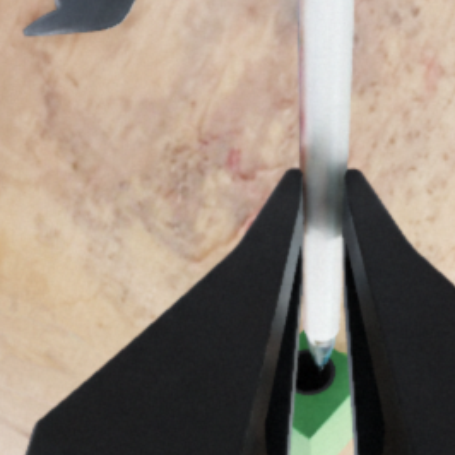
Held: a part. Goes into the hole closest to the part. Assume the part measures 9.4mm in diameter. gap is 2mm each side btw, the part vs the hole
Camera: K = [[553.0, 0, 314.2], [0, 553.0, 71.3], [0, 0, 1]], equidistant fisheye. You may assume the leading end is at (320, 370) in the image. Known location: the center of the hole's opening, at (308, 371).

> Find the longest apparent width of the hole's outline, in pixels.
45
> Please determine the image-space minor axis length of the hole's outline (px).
38
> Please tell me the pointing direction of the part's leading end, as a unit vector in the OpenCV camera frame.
[0.00, 0.86, 0.50]
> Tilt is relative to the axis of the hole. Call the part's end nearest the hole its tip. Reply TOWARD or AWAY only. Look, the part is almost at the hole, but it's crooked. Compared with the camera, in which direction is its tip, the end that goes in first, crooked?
TOWARD
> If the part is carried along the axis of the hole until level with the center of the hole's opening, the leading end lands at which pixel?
(320, 372)
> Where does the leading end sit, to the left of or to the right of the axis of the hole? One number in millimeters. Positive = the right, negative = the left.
3.5
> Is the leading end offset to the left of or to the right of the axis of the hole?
Right
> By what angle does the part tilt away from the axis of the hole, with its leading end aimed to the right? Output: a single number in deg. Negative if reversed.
-0.8
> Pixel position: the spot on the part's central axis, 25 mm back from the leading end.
(321, 326)
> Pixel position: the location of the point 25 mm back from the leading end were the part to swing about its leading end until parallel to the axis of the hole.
(320, 330)
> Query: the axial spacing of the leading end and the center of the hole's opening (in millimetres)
1.1
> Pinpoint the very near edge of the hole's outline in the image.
(309, 391)
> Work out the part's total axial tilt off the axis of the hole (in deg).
2.8
